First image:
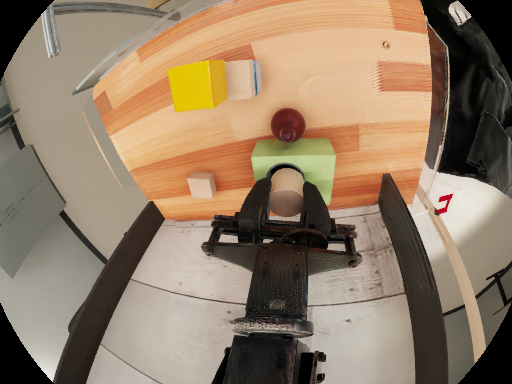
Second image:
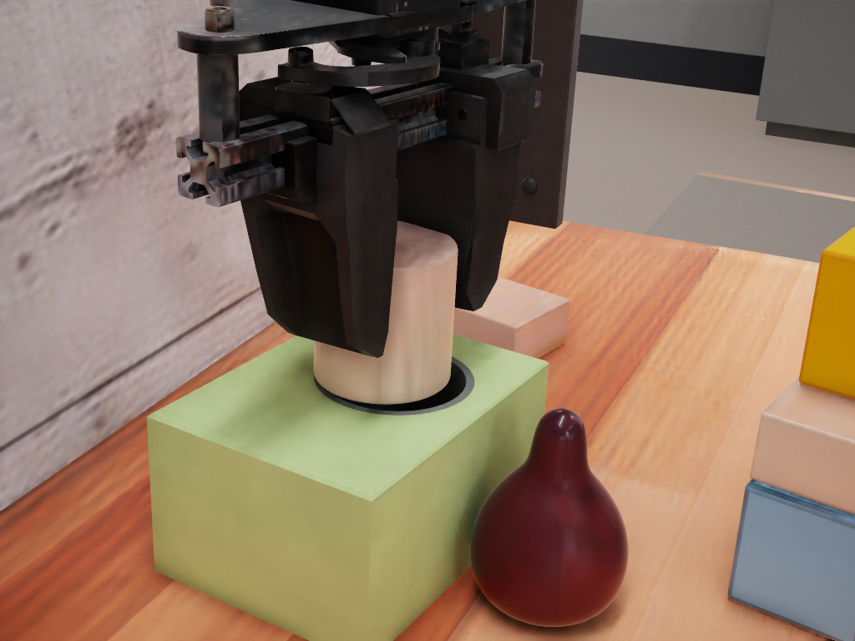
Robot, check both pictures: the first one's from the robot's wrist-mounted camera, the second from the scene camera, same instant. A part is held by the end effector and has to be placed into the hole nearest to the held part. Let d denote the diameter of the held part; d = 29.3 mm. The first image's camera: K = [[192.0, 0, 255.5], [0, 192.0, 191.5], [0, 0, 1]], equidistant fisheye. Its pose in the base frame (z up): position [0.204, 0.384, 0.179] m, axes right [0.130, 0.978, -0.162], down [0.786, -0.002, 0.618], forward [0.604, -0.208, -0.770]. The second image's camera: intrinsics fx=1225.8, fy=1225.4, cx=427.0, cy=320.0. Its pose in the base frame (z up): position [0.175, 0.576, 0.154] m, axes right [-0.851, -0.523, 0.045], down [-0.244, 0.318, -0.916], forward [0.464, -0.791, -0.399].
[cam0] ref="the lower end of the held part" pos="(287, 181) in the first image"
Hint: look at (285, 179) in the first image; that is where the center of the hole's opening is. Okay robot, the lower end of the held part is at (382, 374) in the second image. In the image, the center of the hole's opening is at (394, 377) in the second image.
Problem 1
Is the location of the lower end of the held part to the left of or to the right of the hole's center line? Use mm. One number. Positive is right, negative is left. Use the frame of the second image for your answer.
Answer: -2.7

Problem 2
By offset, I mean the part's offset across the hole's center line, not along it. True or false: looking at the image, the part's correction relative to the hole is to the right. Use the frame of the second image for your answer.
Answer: True

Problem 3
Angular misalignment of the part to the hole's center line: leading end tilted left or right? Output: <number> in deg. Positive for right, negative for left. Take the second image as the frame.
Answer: 0
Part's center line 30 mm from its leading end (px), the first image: (285, 204)
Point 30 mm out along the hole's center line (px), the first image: (283, 201)
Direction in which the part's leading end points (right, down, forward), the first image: [0.16, -0.62, 0.77]
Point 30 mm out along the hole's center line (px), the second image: (399, 246)
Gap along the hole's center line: 0.9 mm
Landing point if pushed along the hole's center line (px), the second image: (382, 377)
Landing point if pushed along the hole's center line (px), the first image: (287, 181)

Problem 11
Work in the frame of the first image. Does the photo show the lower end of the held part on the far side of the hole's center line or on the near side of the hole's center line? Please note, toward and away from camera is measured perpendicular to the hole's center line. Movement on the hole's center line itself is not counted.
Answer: Far side
